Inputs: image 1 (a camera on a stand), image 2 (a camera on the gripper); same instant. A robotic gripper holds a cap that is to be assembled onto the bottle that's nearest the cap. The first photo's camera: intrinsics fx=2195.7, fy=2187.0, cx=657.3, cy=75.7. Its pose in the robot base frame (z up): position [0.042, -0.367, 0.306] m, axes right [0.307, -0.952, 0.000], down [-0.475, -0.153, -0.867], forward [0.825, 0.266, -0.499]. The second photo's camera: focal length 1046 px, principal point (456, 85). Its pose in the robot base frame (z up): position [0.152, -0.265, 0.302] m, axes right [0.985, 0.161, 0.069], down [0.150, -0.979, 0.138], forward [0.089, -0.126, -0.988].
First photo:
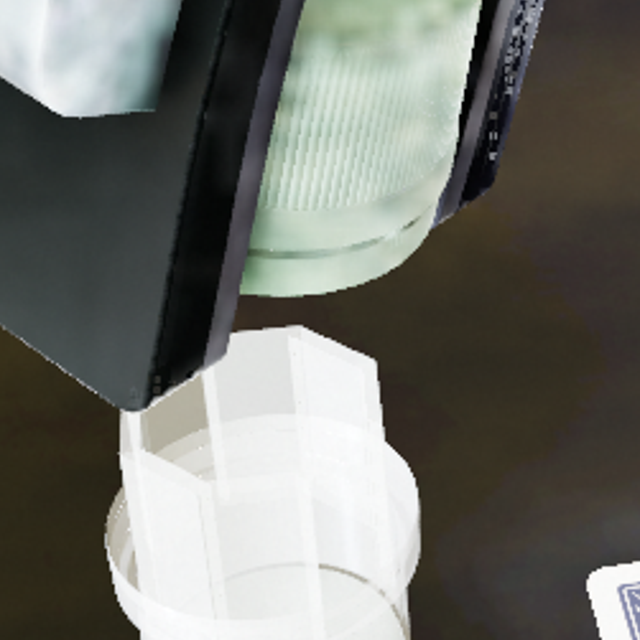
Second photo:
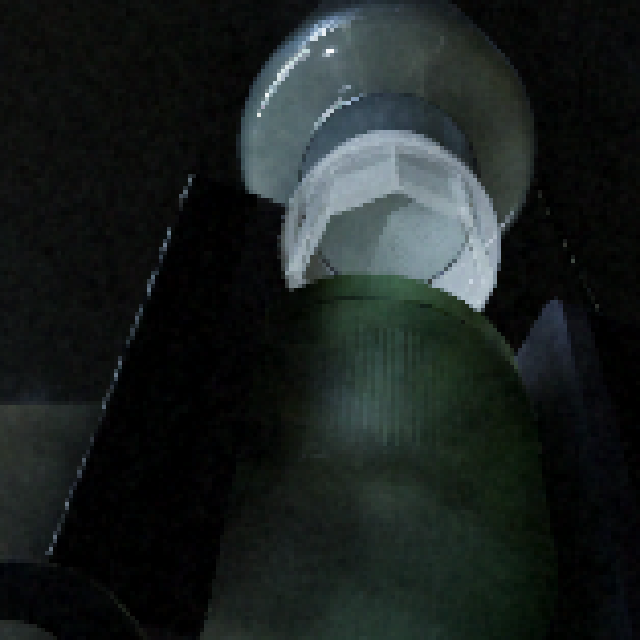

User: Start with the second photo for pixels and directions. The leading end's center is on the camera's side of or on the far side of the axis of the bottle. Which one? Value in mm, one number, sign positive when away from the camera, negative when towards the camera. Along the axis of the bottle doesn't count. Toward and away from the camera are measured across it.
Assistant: 3.3
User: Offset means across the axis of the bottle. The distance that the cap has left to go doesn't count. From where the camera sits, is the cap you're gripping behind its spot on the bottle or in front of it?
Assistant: Behind
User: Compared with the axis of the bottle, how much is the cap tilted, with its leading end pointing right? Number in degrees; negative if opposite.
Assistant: 1
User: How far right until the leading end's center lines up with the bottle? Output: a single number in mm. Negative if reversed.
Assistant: 2.1
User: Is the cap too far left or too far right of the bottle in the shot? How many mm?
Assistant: Left, 2.1 mm
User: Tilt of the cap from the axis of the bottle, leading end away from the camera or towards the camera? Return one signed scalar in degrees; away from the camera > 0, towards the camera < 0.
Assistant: -13
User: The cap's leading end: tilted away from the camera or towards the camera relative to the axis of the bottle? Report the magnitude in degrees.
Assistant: towards, 13 degrees
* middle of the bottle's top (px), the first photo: (251, 405)
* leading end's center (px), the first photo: (258, 183)
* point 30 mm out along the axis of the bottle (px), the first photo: (211, 63)
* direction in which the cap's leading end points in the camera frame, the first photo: [-0.22, 0.82, 0.53]
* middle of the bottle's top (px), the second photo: (392, 279)
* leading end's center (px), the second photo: (366, 408)
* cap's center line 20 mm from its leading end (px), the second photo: (358, 617)
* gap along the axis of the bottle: 21.9 mm
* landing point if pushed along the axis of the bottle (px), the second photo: (370, 311)
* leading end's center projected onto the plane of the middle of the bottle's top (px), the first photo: (284, 428)
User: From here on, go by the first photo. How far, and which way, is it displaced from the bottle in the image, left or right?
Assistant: 2.3 mm right
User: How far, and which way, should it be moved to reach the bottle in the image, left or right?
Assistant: 2.3 mm left
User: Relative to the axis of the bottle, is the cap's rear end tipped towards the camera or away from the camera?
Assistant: towards
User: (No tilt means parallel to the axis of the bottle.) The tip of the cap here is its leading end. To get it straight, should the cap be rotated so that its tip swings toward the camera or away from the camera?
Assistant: Toward the camera
